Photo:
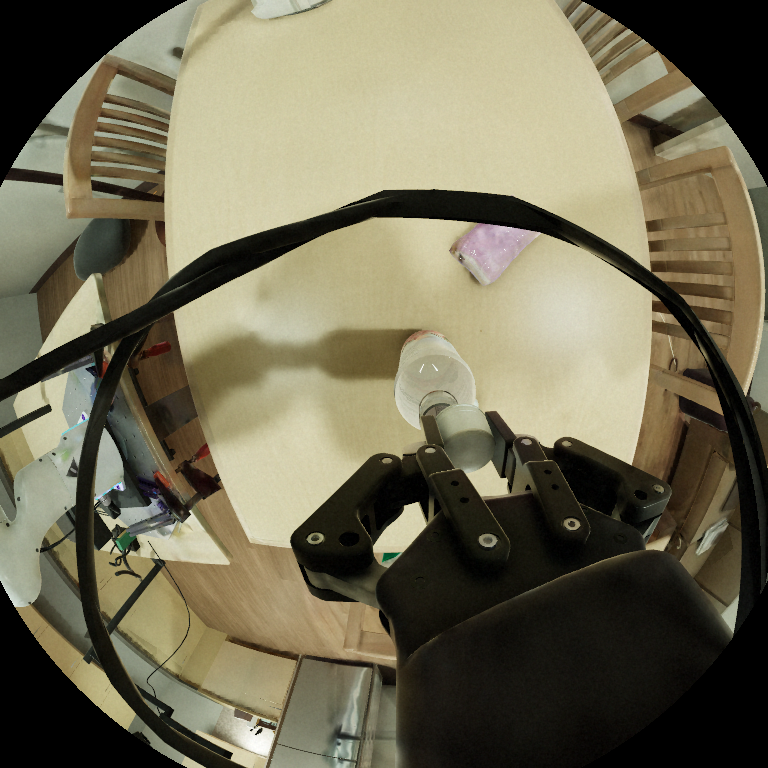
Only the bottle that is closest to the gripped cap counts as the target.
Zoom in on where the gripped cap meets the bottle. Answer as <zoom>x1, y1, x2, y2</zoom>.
<zoom>380, 340, 520, 480</zoom>
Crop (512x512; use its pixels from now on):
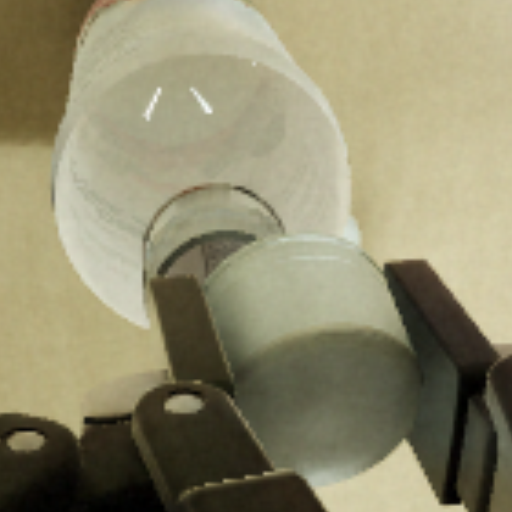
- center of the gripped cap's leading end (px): [289, 316]
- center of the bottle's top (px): [224, 300]
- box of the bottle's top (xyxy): [148, 229, 299, 367]
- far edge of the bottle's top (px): [241, 365]
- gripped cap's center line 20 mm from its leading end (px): [316, 400]
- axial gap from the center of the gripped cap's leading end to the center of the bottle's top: 10 mm
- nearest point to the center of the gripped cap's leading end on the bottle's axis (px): [229, 326]

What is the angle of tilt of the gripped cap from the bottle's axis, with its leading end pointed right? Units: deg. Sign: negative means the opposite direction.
-1

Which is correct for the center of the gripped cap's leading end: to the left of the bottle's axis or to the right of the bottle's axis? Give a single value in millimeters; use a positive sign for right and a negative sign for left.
10

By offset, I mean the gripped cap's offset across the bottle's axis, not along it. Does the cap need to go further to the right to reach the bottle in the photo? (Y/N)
N

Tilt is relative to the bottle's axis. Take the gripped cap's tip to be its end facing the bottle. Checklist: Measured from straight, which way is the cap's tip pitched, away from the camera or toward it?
The tip is pitched 13° toward the camera.

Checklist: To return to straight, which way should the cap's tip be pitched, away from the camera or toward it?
The tip should be pitched 13° away from the camera.
